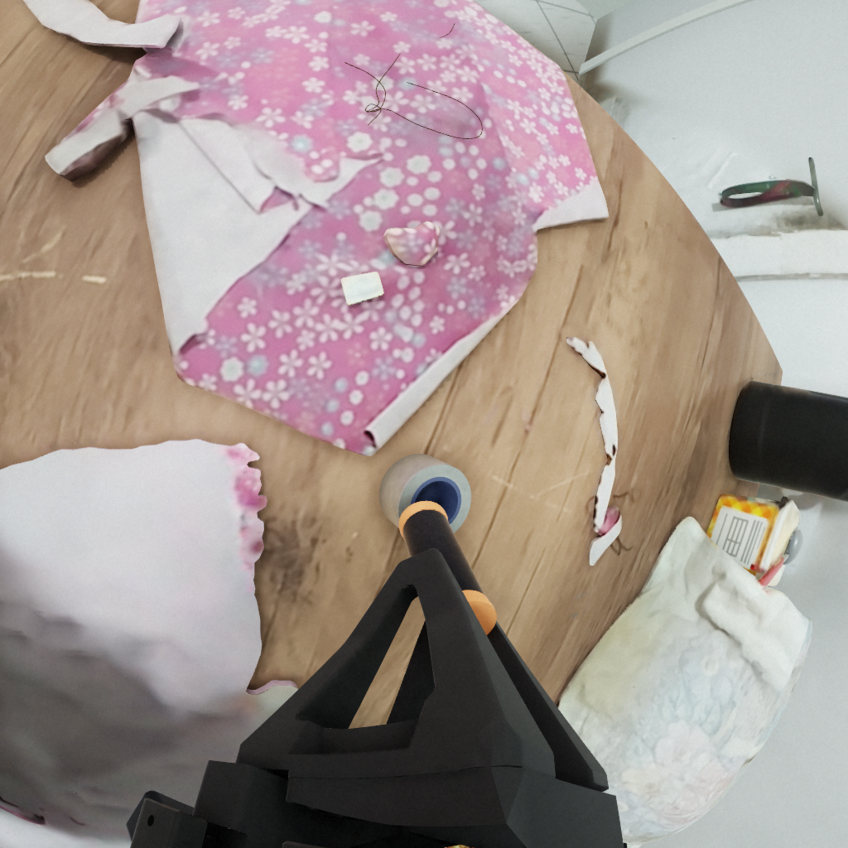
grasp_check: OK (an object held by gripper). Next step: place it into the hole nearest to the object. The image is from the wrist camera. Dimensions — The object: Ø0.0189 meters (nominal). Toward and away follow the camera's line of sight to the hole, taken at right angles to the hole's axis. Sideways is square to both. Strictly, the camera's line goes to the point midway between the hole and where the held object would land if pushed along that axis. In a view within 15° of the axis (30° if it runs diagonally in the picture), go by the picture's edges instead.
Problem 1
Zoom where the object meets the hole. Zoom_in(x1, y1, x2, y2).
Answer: zoom_in(350, 440, 510, 600)
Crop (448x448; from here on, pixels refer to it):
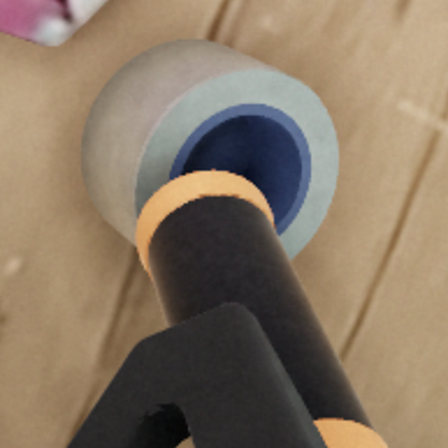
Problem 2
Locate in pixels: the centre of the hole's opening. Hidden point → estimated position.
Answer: [241, 182]
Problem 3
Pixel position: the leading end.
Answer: [202, 227]
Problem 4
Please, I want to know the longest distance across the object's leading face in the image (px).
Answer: 137 px
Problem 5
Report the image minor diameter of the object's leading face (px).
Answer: 111 px
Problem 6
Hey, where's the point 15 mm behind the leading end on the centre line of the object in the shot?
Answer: [227, 289]
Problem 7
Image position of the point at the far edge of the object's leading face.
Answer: [249, 261]
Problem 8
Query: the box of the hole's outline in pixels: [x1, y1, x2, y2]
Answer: [178, 114, 301, 247]
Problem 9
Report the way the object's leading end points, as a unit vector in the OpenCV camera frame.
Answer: [-0.21, -0.32, 0.92]
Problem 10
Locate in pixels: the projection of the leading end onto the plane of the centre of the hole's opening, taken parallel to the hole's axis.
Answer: [181, 211]
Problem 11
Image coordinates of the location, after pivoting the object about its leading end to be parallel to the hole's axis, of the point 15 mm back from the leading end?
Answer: [256, 267]
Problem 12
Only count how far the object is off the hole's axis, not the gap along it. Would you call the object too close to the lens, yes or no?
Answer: Yes
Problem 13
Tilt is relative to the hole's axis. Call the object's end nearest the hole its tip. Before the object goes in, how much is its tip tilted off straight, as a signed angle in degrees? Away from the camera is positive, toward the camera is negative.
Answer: +5°
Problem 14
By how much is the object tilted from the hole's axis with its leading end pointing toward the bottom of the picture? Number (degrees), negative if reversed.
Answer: -17
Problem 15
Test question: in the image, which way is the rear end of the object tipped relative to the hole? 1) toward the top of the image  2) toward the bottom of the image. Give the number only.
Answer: 2
